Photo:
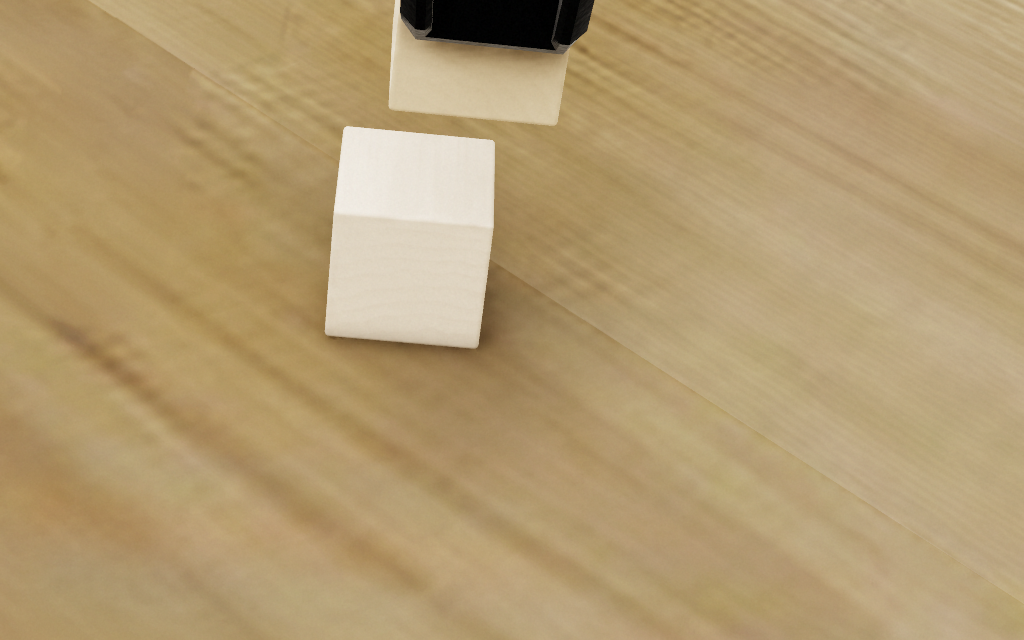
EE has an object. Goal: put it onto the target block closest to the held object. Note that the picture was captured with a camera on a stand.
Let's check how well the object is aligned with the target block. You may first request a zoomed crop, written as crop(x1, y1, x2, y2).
crop(190, 0, 670, 480)
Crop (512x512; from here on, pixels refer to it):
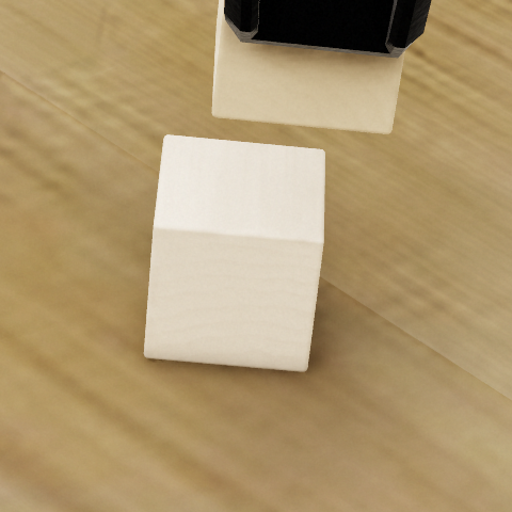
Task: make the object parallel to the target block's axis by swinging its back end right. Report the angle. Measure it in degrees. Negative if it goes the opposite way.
-0.9
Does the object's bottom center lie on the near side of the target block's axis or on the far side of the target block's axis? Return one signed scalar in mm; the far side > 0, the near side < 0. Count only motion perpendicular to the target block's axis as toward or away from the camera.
-7.2
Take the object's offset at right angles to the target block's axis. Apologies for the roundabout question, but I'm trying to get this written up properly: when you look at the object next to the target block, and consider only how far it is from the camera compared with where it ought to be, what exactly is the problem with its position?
It's too close to the camera
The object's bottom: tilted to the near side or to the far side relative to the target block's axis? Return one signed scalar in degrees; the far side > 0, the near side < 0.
0.9
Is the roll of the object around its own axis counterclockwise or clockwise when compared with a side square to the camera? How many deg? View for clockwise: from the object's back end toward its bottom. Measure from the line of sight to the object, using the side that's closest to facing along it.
4.2° counterclockwise
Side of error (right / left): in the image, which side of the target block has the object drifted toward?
Right
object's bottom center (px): (301, 79)
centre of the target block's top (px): (242, 185)
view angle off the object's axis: 58.3°
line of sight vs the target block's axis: 56.4°
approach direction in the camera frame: [-0.11, 0.79, 0.60]
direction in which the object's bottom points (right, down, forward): [-0.13, 0.78, 0.61]
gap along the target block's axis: 26.0 mm
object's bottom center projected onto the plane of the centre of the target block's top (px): (285, 214)
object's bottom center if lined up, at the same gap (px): (255, 51)
